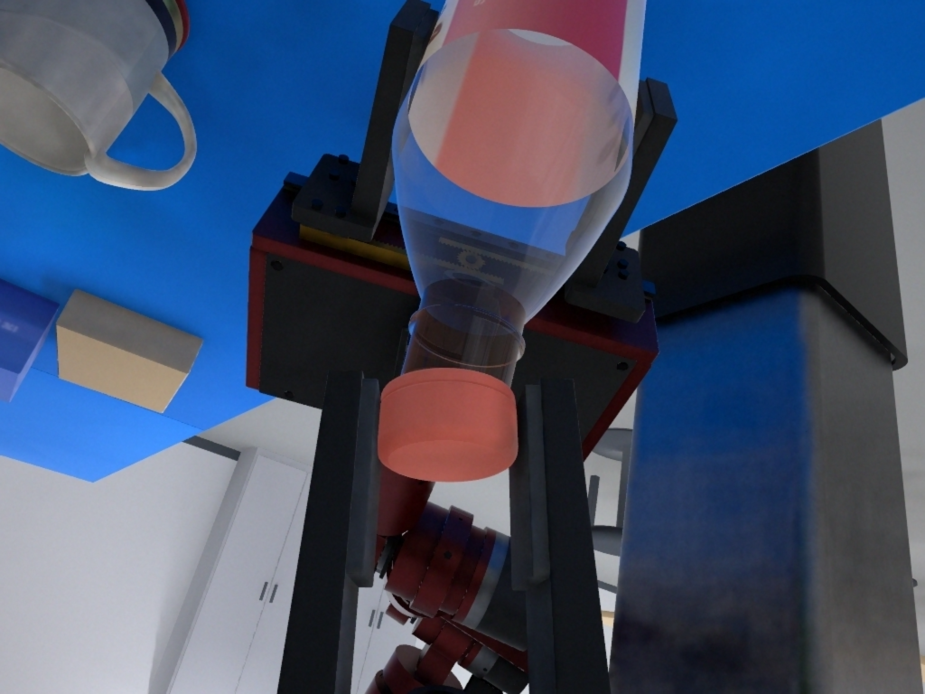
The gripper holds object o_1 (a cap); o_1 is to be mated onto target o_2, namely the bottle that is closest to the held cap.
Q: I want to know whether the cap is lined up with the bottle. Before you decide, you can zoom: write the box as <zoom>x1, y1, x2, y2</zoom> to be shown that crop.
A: <zoom>360, 320, 550, 510</zoom>
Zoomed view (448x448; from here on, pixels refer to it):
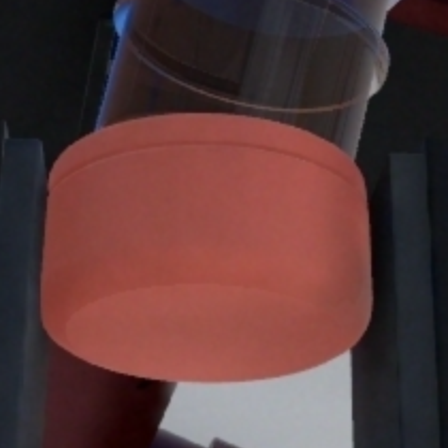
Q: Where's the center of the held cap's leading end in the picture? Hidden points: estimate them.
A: (207, 184)
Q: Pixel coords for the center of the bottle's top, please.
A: (219, 167)
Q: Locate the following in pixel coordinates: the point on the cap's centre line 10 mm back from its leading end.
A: (205, 284)
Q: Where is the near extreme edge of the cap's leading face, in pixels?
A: (221, 108)
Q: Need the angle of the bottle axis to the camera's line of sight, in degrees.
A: 69°
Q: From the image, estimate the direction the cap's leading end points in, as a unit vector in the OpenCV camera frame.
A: [0.01, -0.86, 0.51]
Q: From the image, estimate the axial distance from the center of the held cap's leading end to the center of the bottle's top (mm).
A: 4 mm
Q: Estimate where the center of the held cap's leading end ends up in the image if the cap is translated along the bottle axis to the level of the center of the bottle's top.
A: (216, 147)
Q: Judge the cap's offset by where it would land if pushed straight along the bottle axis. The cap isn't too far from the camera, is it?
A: No, it isn't.
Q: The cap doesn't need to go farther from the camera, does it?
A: Yes, it does.
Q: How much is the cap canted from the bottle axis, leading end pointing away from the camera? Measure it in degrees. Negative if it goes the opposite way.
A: 6
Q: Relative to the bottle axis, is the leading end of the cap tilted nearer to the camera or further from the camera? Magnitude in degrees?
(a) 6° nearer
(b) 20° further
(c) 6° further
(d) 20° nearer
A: c
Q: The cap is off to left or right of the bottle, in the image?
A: Left
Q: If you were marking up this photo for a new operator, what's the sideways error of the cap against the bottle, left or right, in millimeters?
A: Left, 1 mm
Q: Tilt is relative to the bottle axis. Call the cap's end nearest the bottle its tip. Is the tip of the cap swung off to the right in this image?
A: No.
